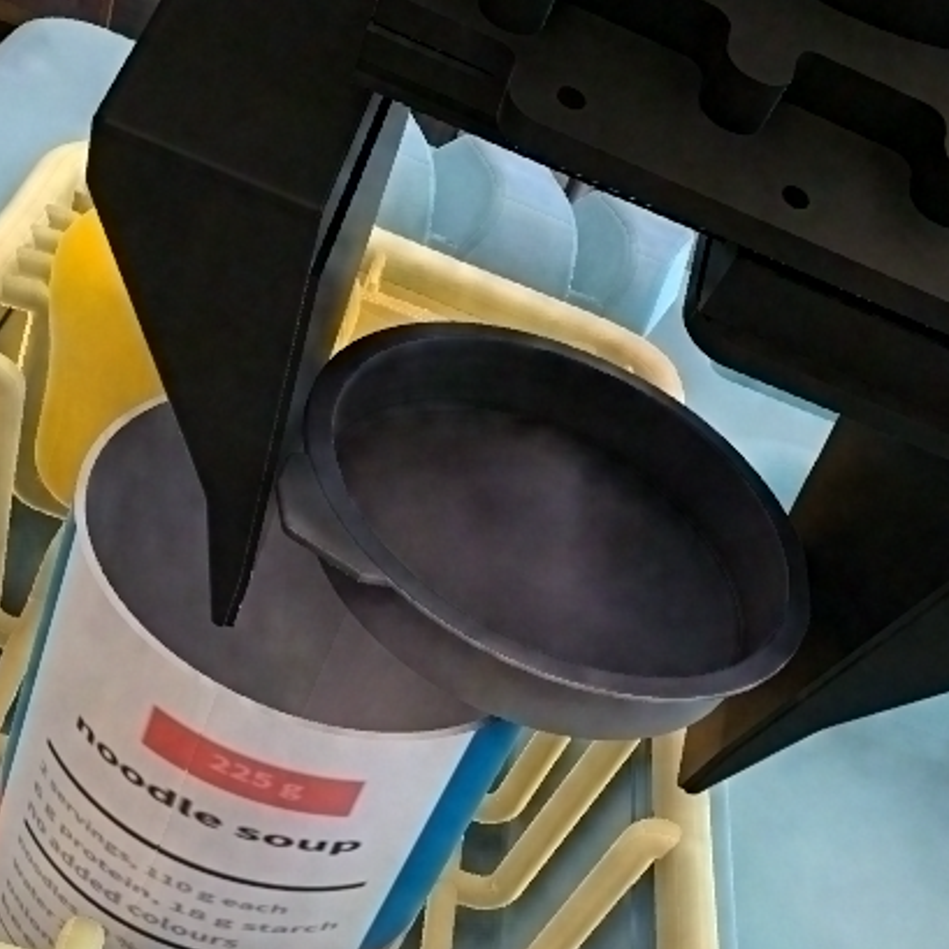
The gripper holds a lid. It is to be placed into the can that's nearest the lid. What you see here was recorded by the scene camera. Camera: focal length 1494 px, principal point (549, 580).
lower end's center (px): (533, 558)
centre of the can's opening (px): (336, 544)
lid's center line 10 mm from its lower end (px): (564, 500)
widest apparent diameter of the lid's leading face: 472 px
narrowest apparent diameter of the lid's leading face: 282 px
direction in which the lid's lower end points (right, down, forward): [-0.39, 0.70, 0.60]

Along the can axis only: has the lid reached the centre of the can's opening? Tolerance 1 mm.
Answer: no
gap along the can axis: 4.7 mm
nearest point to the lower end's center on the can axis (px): (348, 516)
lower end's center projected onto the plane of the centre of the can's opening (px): (519, 585)

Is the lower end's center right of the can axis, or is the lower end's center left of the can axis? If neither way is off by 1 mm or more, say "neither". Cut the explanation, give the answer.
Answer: right

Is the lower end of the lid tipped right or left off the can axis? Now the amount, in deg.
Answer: 0 degrees

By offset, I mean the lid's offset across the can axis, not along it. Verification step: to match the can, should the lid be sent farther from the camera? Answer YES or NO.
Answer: NO

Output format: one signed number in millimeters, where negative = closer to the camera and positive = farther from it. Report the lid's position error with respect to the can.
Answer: 8.6
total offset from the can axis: 24.2 mm
